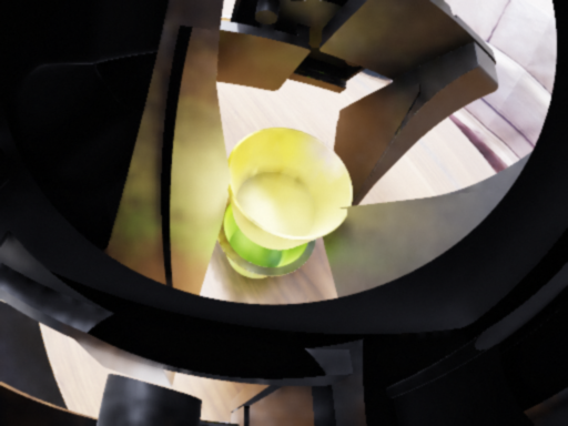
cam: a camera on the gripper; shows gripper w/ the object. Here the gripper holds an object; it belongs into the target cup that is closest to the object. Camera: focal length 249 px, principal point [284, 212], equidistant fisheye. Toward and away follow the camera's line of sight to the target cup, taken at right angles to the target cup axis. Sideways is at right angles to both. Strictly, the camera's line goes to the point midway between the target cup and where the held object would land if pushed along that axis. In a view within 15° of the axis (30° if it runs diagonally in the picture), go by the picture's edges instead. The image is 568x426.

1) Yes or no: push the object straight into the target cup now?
No. Swing the object's upper end 7° away from the camera, pivoting on its lower end. Then slide it straight in.
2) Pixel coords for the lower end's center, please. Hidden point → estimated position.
[276, 207]
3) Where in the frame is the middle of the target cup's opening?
[268, 225]
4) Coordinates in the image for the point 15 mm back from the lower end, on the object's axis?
[284, 192]
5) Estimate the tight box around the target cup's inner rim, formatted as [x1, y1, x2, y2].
[224, 189, 308, 266]
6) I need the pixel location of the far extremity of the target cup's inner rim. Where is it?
[283, 194]
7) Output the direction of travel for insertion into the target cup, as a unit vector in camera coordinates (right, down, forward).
[-0.30, 0.51, 0.81]
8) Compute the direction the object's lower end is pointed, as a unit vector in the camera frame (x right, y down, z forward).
[-0.26, 0.42, 0.87]
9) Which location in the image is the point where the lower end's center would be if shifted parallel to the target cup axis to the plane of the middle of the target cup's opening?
[267, 224]
